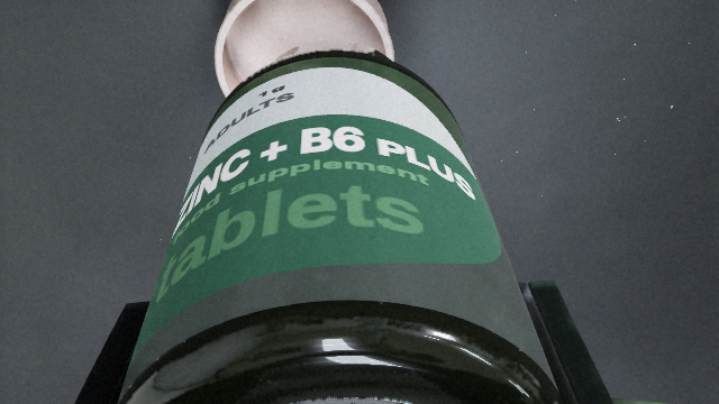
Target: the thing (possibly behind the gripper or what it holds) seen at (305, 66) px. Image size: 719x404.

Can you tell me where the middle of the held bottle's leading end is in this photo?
[333, 121]
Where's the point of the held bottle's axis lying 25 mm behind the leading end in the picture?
[334, 167]
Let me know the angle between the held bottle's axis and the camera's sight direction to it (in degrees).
27
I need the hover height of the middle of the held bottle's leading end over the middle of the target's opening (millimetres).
21.4
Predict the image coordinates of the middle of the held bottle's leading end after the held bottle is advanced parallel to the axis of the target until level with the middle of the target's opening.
[333, 86]
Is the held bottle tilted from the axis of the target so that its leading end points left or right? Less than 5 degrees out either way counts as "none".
none
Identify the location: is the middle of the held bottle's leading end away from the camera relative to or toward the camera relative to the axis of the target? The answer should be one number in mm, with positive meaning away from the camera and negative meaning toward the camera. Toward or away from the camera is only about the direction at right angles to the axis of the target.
5.9
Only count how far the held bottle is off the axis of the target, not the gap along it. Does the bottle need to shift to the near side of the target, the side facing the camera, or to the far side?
near
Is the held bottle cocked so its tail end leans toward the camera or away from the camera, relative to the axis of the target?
toward
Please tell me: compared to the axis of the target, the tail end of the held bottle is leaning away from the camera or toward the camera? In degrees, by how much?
3 degrees toward
